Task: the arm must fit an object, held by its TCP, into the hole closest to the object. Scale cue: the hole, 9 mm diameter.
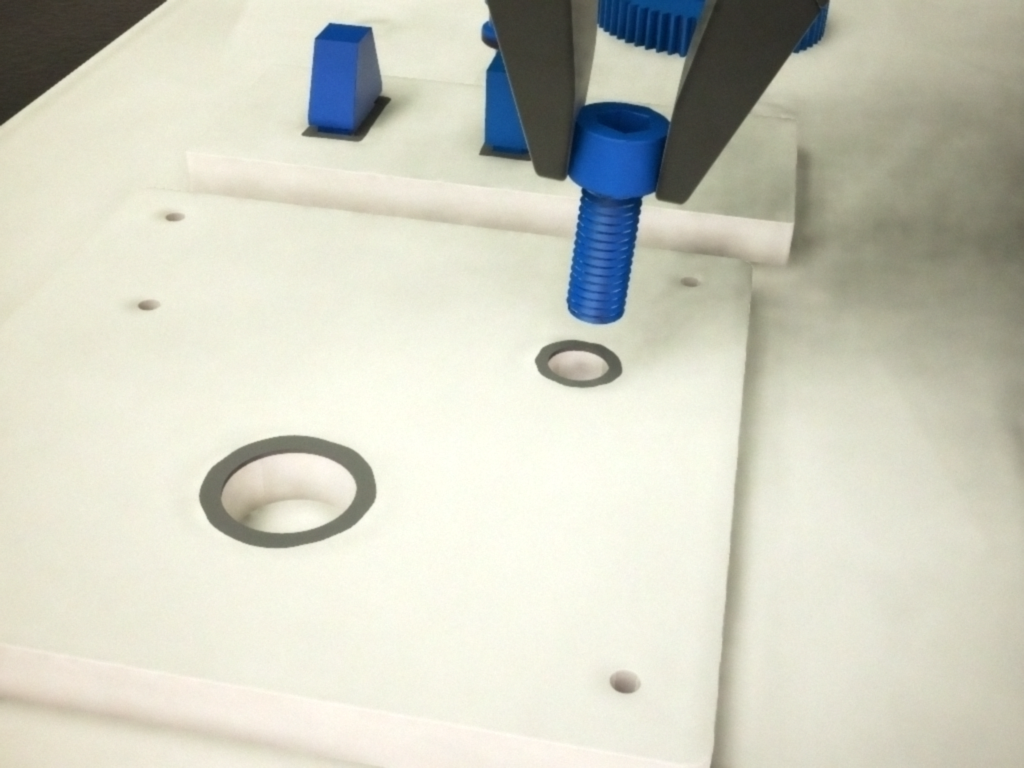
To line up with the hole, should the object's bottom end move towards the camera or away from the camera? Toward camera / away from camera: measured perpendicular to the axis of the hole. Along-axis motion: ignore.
Away
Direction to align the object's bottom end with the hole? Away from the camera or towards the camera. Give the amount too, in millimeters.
5.7 mm away
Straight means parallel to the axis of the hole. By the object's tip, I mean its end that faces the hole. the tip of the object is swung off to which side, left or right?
left
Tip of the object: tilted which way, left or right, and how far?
3° to the left
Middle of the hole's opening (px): (578, 363)
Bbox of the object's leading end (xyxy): [565, 293, 624, 324]
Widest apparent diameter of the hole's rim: 61 px
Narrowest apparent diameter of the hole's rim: 33 px
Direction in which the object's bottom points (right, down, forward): [-0.09, 0.82, 0.56]
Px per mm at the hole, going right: 6.7
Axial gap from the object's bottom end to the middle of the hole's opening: 13.0 mm
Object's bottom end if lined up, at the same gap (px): (584, 287)
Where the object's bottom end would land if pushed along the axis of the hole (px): (588, 385)
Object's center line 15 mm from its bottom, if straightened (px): (603, 211)
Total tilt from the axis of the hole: 3°
